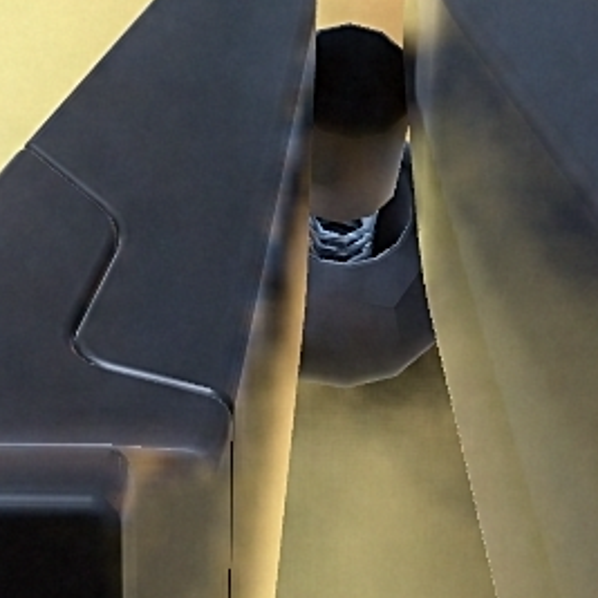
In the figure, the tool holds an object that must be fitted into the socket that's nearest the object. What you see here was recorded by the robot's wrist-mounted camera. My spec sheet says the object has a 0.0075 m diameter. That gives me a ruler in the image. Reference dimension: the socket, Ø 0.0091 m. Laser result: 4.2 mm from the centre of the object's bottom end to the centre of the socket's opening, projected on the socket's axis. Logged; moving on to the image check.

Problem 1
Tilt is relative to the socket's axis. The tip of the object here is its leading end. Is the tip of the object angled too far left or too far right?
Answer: Too far left
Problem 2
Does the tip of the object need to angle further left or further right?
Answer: Further right
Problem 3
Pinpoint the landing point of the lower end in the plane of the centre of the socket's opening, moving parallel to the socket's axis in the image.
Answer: [336, 201]
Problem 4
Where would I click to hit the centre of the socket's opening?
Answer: [343, 197]
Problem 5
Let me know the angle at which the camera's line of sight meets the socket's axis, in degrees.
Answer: 29 degrees
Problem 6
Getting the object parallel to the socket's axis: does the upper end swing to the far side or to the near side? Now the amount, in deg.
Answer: far side, 4 degrees
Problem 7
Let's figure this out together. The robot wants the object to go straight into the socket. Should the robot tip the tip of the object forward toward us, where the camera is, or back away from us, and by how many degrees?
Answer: Forward toward us, 4 degrees.
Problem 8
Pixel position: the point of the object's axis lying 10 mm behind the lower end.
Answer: [349, 97]
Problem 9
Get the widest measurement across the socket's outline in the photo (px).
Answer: 137 px
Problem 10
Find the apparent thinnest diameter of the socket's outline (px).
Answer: 122 px
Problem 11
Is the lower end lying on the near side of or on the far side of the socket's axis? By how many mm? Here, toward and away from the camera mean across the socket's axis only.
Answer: near side, 0.4 mm
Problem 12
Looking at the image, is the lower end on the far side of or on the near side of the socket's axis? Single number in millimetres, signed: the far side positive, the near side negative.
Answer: -0.4
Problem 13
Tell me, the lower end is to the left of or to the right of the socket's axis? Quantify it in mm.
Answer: left, 0.4 mm
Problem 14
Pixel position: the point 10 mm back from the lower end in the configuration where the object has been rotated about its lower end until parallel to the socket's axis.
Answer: [345, 86]
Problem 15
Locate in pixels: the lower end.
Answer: [338, 169]
